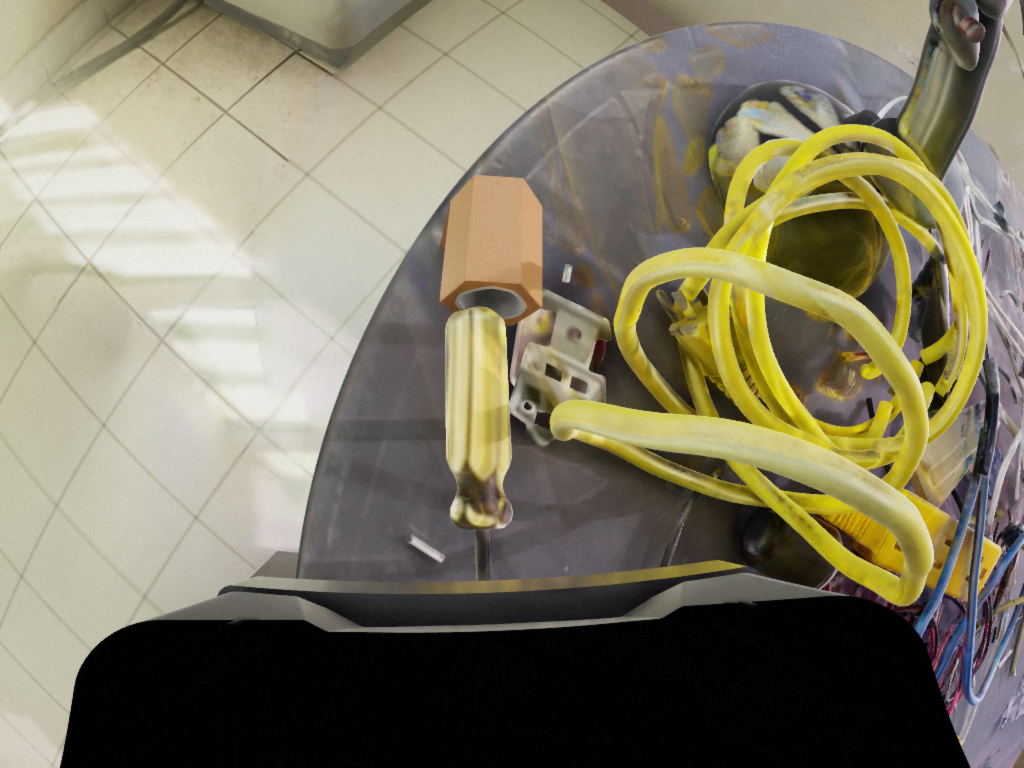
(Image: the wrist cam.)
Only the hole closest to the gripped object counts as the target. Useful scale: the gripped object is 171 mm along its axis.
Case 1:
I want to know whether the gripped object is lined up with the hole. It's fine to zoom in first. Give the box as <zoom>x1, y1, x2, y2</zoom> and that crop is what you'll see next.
<zoom>320, 270, 620, 570</zoom>
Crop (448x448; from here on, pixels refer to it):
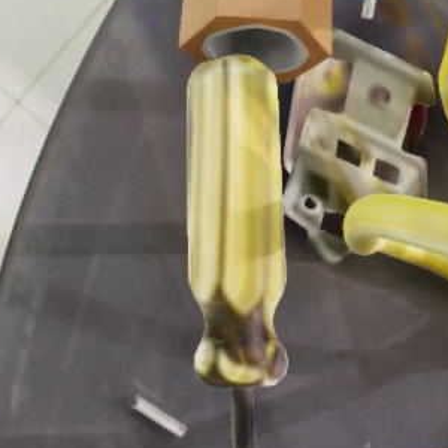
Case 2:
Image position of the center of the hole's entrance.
[255, 51]
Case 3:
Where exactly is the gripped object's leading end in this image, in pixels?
[231, 63]
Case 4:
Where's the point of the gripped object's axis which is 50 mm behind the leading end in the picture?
[238, 306]
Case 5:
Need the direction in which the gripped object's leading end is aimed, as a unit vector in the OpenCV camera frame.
[-0.05, -0.95, 0.32]
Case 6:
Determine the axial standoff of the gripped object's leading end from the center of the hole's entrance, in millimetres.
3.0 mm
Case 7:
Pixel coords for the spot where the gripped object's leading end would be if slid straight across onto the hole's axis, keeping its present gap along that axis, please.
[254, 64]
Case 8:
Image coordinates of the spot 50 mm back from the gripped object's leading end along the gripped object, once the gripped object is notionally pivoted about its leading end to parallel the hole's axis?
[217, 305]
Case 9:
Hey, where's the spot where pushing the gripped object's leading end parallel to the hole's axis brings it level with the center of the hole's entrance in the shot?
[232, 50]
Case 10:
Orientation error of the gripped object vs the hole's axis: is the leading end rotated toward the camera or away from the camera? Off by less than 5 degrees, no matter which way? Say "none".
none
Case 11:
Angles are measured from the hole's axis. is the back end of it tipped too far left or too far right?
right
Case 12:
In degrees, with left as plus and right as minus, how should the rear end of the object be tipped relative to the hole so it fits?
+4.4°
